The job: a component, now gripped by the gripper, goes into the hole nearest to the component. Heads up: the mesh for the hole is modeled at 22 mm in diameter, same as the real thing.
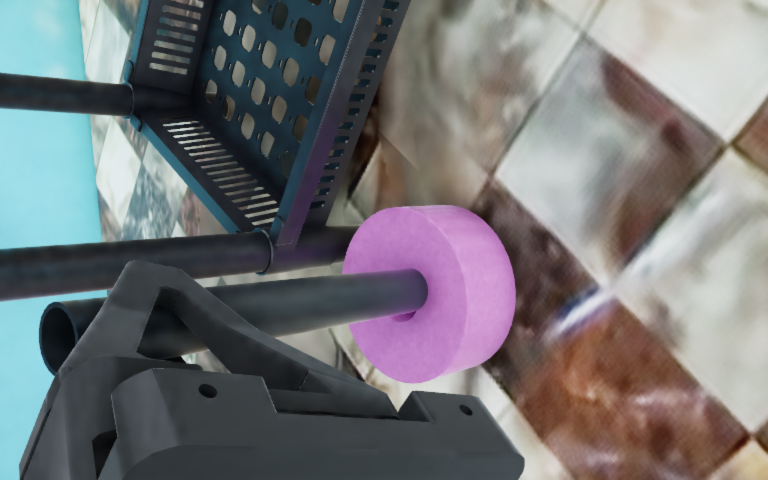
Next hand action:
Swing the component's rear end 9.2 degrees away from the camera, pivoting on its leading end. Shift the component 10.4 mm away from the camera. Then guide it straight in.

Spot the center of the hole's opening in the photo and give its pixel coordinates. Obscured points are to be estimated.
(398, 295)

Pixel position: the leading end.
(409, 289)

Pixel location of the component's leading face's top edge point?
(405, 267)

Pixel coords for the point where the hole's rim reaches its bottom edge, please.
(403, 322)

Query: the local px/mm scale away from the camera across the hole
1.7

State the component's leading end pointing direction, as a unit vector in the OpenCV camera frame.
[0.60, -0.02, 0.80]

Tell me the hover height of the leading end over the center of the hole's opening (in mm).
4.0

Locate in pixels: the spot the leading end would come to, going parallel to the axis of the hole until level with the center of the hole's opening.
(416, 288)
